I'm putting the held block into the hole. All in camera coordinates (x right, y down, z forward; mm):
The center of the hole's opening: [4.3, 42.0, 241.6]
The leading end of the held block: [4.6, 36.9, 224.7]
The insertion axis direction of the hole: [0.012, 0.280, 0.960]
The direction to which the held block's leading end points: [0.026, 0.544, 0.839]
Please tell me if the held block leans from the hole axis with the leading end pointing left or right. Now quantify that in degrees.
Right, 1 deg
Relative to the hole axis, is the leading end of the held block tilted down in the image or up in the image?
Down
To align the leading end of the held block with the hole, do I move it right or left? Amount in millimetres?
0 mm
